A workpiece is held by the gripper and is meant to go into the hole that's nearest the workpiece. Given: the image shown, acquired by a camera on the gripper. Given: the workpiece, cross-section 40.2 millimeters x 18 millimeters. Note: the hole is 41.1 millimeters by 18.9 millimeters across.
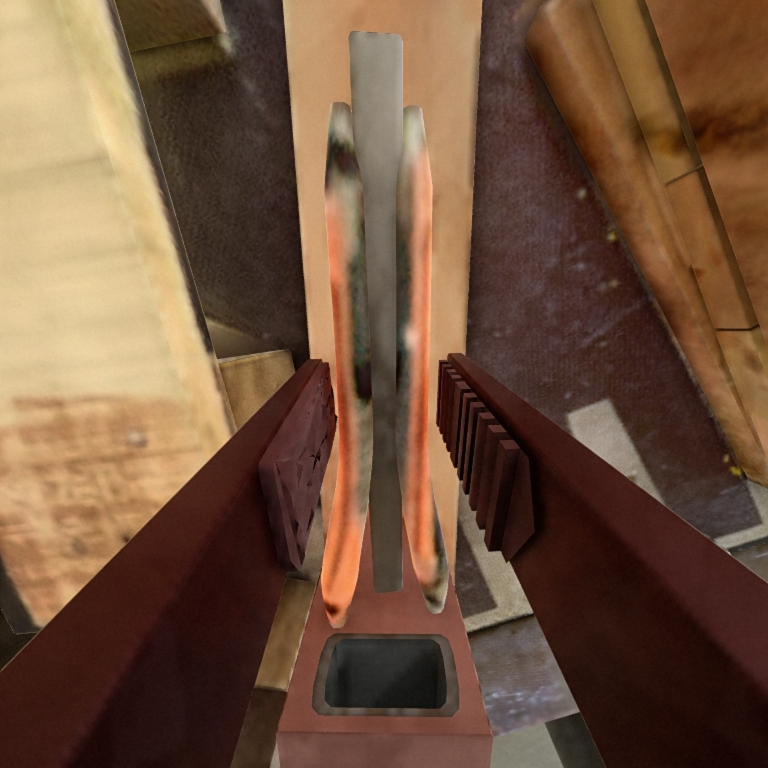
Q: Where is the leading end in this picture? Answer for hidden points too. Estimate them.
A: (386, 590)

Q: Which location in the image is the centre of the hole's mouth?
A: (386, 670)

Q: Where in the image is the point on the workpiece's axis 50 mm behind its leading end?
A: (383, 463)

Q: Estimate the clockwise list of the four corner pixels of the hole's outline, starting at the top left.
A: (333, 638), (440, 639), (451, 708), (321, 707)

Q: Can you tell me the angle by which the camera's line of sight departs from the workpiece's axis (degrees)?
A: 35.0°

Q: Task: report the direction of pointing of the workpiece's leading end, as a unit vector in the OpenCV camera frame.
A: [0.02, 0.96, 0.29]

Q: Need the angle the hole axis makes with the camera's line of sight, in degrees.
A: 30.7°

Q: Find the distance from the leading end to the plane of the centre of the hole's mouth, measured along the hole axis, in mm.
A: 29.3 mm

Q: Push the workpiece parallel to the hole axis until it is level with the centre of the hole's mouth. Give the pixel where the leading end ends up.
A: (386, 656)

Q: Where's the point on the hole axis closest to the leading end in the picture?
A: (385, 602)

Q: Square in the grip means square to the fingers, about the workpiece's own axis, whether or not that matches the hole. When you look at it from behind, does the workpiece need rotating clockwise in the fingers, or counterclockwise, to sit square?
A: clockwise

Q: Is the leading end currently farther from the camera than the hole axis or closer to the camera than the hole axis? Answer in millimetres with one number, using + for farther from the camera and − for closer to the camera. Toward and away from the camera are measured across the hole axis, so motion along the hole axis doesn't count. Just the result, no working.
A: +4.0

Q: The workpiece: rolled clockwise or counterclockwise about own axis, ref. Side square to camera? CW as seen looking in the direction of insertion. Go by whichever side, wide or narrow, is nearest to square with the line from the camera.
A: Counterclockwise

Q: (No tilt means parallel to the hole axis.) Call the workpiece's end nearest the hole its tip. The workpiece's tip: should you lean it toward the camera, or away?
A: toward

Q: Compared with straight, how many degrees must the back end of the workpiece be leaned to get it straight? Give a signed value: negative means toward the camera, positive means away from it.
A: +4.9°

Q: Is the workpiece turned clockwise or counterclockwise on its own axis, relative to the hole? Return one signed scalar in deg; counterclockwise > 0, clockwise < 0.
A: +7.1

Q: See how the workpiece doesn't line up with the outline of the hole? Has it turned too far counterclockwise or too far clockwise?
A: counterclockwise

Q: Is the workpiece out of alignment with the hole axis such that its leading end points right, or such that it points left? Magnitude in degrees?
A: Right, 0.4°
